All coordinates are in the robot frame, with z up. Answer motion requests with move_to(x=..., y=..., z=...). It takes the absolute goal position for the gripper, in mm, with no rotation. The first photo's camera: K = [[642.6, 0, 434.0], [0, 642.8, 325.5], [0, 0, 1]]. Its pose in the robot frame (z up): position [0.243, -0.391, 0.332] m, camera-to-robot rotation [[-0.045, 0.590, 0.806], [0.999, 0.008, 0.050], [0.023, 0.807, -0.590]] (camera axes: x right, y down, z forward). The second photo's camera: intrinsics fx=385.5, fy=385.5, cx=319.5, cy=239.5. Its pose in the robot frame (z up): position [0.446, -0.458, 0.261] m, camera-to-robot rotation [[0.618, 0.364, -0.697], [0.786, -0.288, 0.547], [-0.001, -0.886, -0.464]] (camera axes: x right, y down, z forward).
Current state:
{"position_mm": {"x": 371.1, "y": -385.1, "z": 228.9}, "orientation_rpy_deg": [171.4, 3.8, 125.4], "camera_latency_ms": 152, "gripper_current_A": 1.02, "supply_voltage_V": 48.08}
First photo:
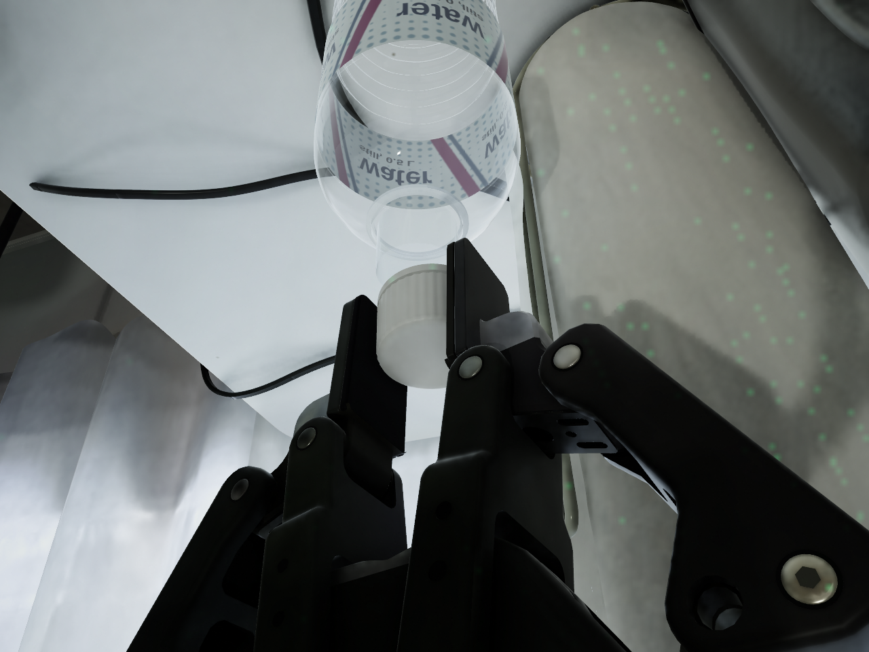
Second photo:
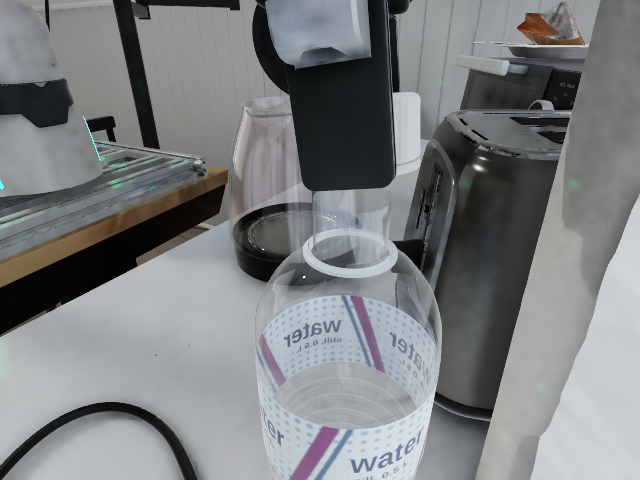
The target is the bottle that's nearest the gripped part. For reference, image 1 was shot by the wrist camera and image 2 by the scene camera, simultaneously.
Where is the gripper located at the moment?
{"x": 371.1, "y": -385.1, "z": 228.9}
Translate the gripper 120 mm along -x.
move_to(x=251.1, y=-385.1, z=228.9)
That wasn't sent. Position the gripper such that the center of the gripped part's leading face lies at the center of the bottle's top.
move_to(x=368.9, y=-388.6, z=220.2)
